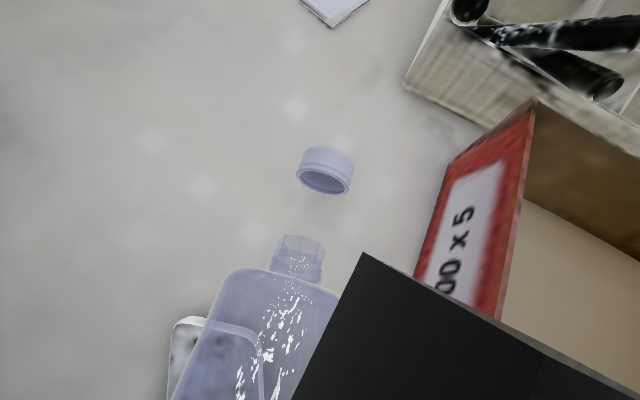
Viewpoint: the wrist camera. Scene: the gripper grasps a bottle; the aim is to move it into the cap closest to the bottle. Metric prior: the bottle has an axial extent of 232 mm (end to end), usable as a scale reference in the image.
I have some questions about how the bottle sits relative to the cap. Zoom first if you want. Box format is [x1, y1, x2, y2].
[70, 30, 440, 400]
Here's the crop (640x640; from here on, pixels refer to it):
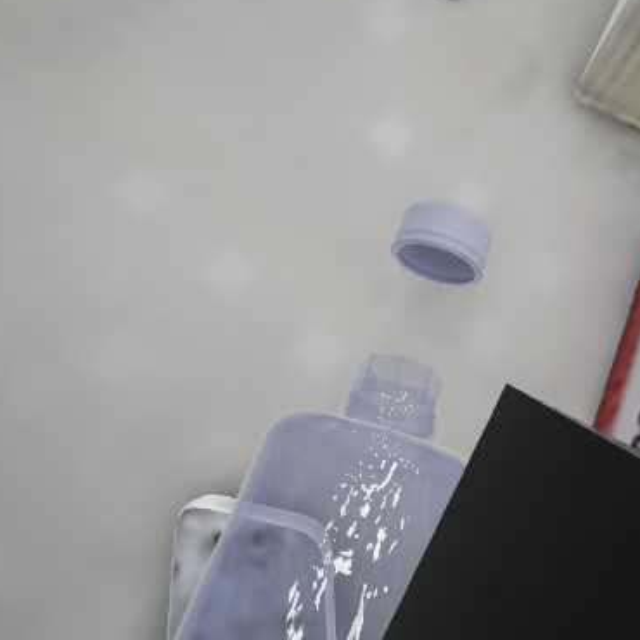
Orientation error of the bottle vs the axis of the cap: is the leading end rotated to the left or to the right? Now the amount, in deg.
2° left
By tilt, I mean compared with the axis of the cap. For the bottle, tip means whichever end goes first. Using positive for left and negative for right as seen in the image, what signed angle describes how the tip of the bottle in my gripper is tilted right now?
2°
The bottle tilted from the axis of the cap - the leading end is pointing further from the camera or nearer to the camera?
Further
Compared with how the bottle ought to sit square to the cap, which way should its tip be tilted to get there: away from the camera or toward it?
Toward it
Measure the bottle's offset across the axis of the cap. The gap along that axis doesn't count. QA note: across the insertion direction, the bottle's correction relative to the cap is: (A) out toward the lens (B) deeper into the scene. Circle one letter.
A
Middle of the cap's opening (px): [435, 265]
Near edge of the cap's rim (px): [441, 248]
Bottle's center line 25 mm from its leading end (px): [377, 456]
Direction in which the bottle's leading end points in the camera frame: [0.23, -0.81, 0.54]
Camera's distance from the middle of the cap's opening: 13.0 cm
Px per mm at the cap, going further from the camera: 1.2
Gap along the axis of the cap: 34.6 mm
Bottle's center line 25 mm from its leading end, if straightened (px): [374, 457]
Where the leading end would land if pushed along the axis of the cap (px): [434, 272]
